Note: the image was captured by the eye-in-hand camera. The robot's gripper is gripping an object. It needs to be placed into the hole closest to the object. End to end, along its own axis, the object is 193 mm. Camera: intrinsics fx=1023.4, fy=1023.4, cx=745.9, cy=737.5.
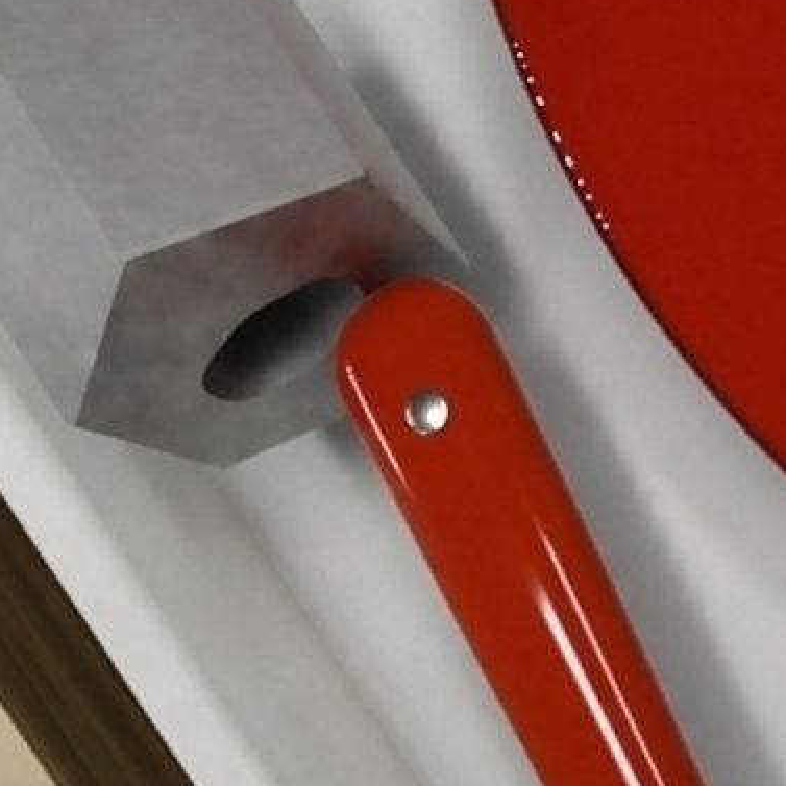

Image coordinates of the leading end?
(384, 293)
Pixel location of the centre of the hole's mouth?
(284, 341)
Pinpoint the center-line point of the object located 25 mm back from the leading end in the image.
(481, 492)
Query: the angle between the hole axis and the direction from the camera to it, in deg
58
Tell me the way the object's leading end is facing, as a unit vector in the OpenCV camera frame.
[-0.44, -0.90, 0.05]
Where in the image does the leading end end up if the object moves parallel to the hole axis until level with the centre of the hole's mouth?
(382, 290)
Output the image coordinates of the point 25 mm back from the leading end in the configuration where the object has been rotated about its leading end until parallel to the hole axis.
(507, 479)
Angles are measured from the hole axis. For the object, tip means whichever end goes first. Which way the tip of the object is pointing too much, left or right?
It points too much to the right.
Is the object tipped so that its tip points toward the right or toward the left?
Its tip points toward the right.
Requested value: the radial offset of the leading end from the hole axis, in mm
12.0
